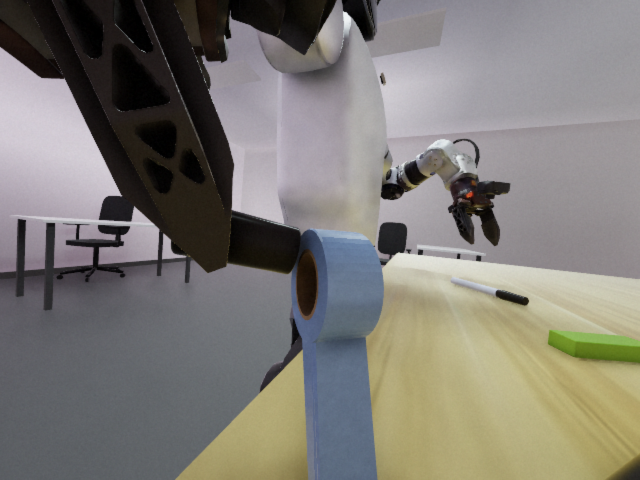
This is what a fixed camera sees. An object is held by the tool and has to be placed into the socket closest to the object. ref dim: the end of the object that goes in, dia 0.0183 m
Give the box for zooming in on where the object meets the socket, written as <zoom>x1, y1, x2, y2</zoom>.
<zoom>200, 170, 380, 350</zoom>
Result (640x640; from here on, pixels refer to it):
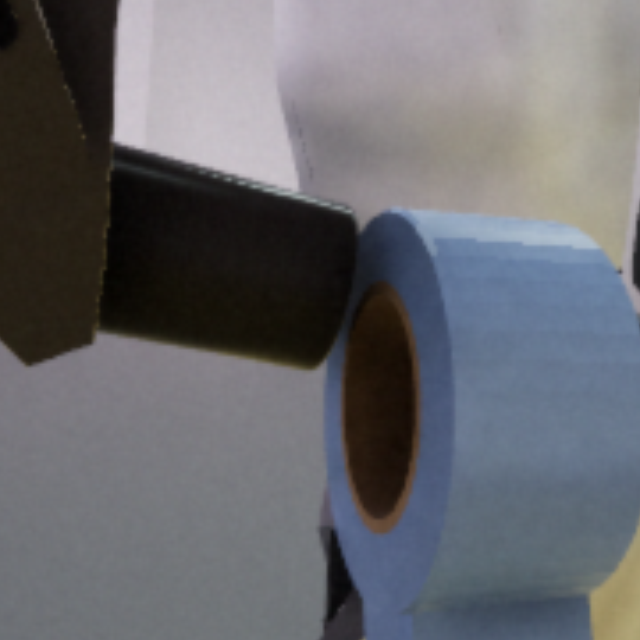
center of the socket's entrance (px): (375, 404)
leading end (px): (330, 287)
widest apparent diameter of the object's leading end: 171 px
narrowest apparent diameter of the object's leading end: 42 px
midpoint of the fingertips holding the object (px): (68, 331)
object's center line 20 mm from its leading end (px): (138, 244)
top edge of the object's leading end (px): (347, 206)
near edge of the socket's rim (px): (415, 413)
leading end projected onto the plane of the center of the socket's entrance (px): (353, 288)
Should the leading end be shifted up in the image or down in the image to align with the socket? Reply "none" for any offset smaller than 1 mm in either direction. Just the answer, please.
down
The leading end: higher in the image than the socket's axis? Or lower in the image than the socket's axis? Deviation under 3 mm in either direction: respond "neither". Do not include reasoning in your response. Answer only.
higher
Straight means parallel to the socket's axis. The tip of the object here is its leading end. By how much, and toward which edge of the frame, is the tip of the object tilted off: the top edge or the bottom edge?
10° toward the bottom edge
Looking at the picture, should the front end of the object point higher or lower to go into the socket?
higher
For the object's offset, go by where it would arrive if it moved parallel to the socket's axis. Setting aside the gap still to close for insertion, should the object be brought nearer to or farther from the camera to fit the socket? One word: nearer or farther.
nearer
